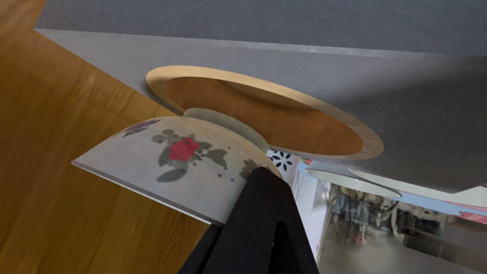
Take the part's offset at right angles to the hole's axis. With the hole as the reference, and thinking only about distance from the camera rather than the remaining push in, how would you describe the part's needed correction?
Closer to the camera
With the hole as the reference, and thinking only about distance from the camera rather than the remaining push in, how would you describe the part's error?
Further from the camera than the target
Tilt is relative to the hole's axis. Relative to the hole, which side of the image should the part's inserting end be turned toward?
Left
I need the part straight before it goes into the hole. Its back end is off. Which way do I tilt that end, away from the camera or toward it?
Away from the camera.
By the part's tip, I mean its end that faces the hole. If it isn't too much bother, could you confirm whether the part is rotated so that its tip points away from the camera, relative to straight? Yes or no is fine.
Yes
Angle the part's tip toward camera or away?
toward
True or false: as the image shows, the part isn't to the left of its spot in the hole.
False
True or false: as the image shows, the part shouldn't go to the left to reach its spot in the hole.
True
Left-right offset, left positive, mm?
11.9 mm
